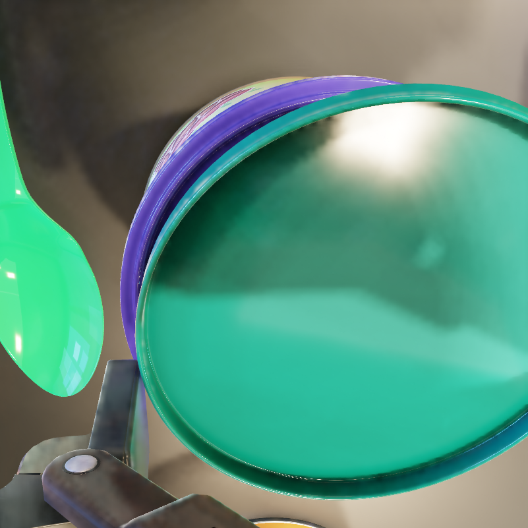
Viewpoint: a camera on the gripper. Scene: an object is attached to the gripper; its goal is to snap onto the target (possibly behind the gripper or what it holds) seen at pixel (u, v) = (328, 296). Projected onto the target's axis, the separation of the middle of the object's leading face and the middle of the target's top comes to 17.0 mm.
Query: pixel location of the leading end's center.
[369, 312]
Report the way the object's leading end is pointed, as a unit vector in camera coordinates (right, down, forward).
[-0.01, -0.58, 0.81]
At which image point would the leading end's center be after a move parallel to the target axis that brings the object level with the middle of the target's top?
[347, 279]
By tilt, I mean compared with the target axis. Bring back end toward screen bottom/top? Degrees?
Toward screen top, 10°
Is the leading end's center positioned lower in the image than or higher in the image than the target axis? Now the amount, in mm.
Higher, 3.7 mm
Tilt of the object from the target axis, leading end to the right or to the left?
Right
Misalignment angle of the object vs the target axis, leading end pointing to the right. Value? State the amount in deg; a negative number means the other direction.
3
